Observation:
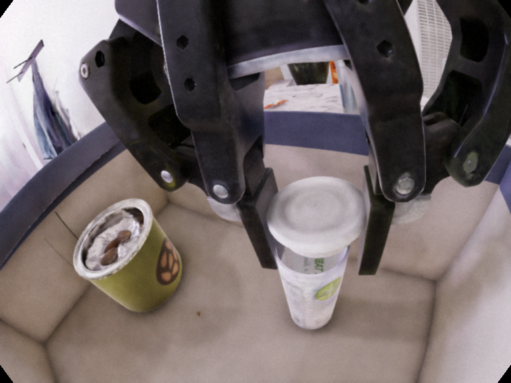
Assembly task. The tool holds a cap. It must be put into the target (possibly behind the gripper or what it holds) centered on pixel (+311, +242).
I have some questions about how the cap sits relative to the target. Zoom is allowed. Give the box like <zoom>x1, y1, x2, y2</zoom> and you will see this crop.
<zoom>220, 170, 370, 320</zoom>
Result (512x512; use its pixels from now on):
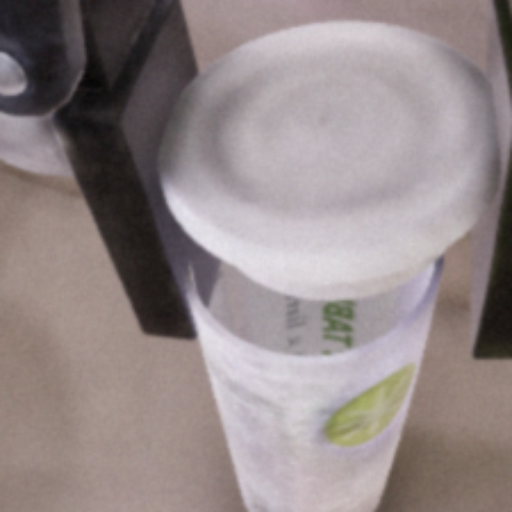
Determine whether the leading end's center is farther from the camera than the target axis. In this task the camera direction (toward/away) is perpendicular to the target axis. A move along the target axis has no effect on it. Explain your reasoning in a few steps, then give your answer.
Leading end at [337, 195], target at [312, 246]
Gap along the axis ≈ 6.4 mm
Pushed straight in, it lands at [337, 231]
Its miss has a component of 14.7 px farther from the camera
Scale that way ≈ 7.06 px/mm
Offset = 14.7 / 7.06 = 2.1 mm
So: Yes
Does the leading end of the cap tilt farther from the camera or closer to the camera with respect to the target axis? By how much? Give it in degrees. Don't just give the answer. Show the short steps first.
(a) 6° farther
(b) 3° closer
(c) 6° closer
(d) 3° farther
If it were straight, the cap would be seen about 40° from end-on
It's seen about 43° from end-on
Its top leans 43 - 40 = 3° farther from the camera, so its leading end points closer to the camera
So: b
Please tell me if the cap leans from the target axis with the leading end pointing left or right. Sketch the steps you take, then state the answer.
Leading end at [337, 195]
10 mm back along its center line: [331, 125]
If it were straight, that would be at [336, 128]
The difference has a component of 5.5 px left
At about 10.13 px/mm, that's 5.5 / 10.13 = 0.5 mm
Its top leans asin(0.5 / 10) = 3° that way, so its leading end points right
So: Right
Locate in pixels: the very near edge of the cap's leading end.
[339, 300]
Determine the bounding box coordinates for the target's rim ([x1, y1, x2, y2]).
[191, 157, 435, 354]
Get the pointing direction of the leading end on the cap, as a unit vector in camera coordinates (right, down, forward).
[0.26, 0.79, 0.56]
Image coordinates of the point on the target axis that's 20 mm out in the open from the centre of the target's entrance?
[306, 117]
